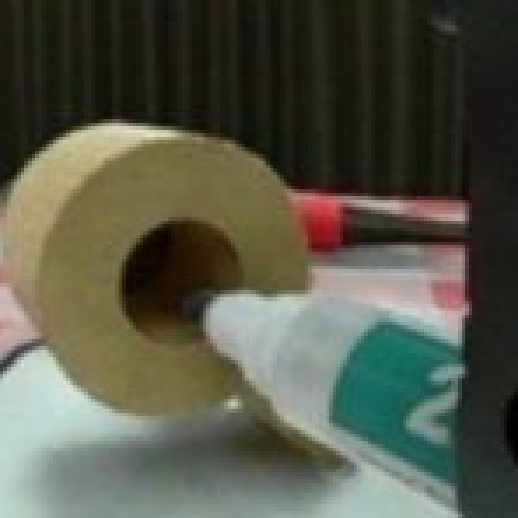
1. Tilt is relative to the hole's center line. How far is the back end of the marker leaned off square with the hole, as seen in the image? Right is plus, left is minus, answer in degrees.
14.0°
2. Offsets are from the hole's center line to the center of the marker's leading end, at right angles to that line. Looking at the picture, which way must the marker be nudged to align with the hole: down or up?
Up
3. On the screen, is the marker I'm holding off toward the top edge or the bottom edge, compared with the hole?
bottom
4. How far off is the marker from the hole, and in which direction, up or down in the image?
2 mm down
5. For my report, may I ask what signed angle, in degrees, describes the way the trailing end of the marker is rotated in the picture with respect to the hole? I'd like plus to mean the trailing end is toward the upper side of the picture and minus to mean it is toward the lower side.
-1.9°
